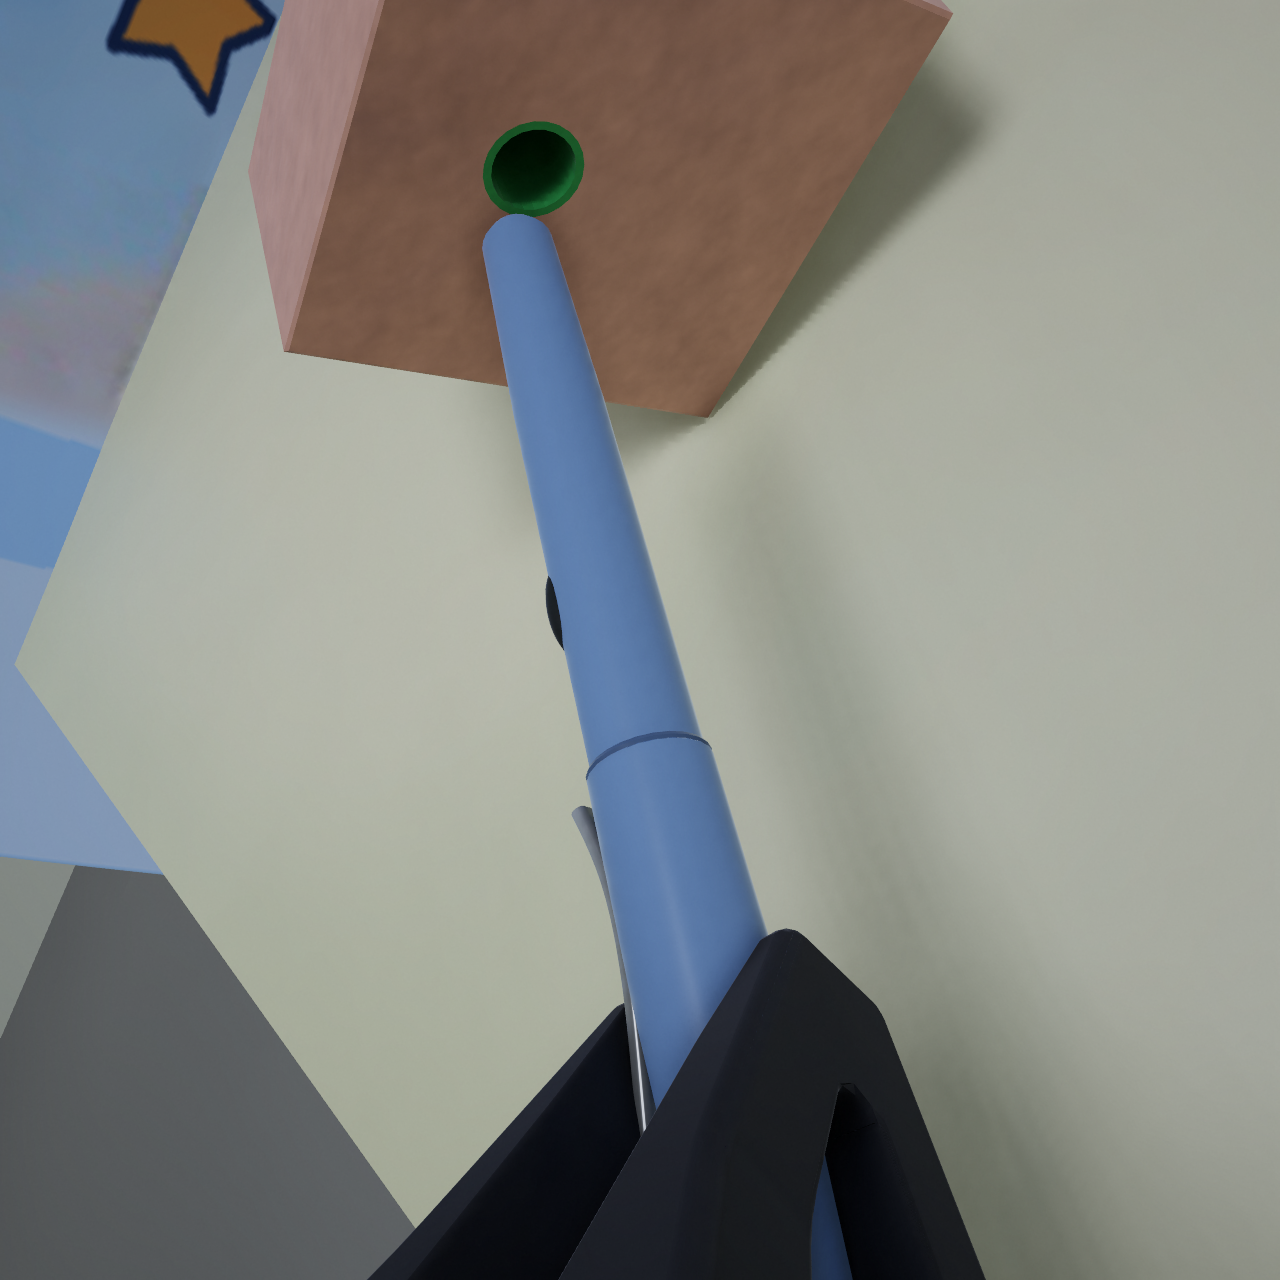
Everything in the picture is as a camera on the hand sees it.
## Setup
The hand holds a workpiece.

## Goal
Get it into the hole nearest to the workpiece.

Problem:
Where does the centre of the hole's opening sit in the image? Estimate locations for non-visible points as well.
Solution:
[534, 170]
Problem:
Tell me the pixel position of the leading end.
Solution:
[515, 236]
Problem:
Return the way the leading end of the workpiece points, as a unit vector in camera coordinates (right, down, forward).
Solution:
[-0.22, -0.82, 0.52]
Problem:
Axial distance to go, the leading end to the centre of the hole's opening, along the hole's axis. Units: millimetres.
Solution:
18.7 mm
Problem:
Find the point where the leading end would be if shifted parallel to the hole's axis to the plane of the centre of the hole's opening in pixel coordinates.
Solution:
[485, 163]
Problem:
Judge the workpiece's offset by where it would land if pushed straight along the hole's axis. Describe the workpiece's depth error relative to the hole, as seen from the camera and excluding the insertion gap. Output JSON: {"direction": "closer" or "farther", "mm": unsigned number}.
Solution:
{"direction": "closer", "mm": 4.6}
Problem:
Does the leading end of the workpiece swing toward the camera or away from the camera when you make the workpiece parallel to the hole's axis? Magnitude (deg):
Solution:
Away, 1 deg
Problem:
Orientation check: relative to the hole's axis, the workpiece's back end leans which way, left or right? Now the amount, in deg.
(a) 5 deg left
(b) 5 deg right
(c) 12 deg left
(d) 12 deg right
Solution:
a
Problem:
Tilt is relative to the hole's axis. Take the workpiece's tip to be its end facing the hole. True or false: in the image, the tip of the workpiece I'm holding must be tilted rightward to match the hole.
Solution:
False
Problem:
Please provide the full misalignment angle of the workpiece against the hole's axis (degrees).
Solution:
5 deg
